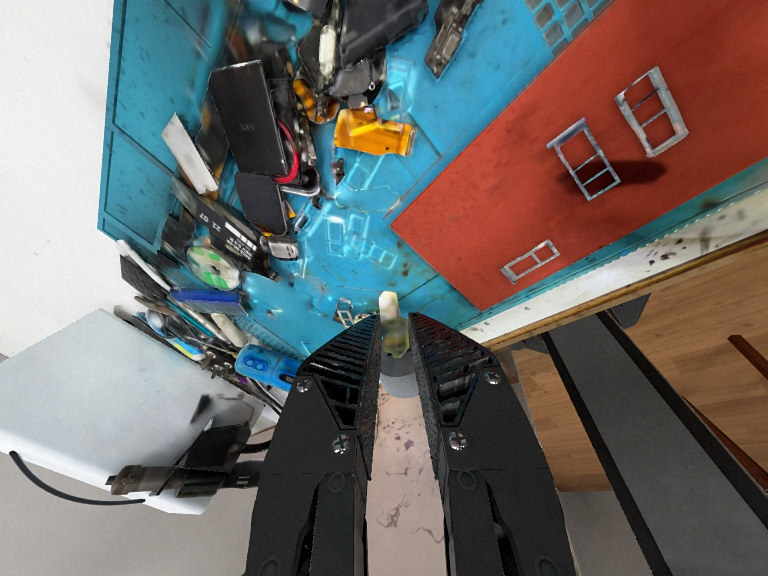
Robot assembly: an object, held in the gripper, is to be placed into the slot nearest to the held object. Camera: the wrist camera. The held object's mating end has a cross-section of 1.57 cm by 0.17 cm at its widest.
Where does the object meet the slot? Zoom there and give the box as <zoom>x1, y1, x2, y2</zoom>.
<zoom>320, 270, 440, 390</zoom>
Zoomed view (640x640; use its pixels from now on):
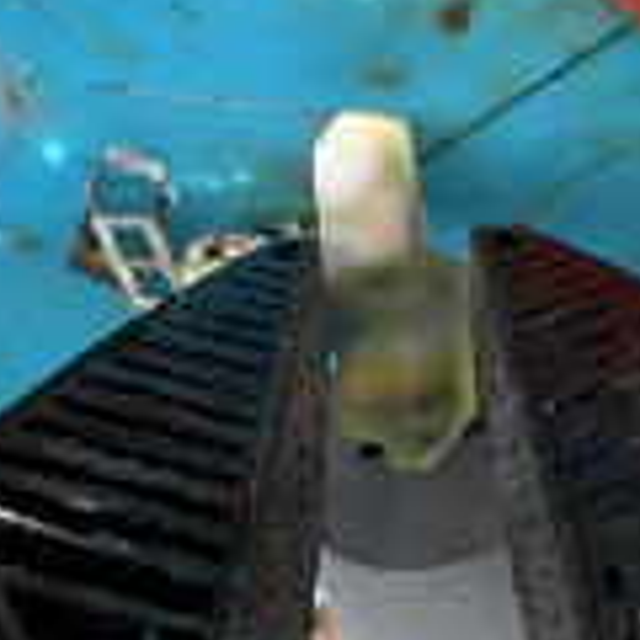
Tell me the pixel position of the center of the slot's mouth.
(423, 438)
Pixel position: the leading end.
(419, 467)
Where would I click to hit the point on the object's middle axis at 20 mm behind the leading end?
(387, 324)
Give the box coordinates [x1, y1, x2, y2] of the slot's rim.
[355, 417, 492, 460]
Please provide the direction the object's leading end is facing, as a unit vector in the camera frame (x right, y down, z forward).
[0.20, 0.88, 0.43]
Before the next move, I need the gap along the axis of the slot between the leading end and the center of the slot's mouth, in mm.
1.0
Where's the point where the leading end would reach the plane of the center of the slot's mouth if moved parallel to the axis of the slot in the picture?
(421, 473)
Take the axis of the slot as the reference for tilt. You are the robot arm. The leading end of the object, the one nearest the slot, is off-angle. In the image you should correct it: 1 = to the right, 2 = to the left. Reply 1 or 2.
1
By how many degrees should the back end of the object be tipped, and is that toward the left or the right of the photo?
5°, toward the left.
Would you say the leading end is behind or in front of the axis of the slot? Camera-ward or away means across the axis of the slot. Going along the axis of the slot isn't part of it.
In front
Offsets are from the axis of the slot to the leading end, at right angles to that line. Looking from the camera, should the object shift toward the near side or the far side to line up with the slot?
Far side
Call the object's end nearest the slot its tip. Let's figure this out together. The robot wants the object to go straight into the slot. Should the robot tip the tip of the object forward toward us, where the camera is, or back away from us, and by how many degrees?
Back away from us, 6 degrees.
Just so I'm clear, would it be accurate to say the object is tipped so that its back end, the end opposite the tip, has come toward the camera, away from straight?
No
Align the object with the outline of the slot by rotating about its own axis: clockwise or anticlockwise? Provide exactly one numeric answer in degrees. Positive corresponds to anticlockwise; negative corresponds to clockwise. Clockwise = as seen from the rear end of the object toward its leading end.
-1
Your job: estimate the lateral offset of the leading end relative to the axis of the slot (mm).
5.0
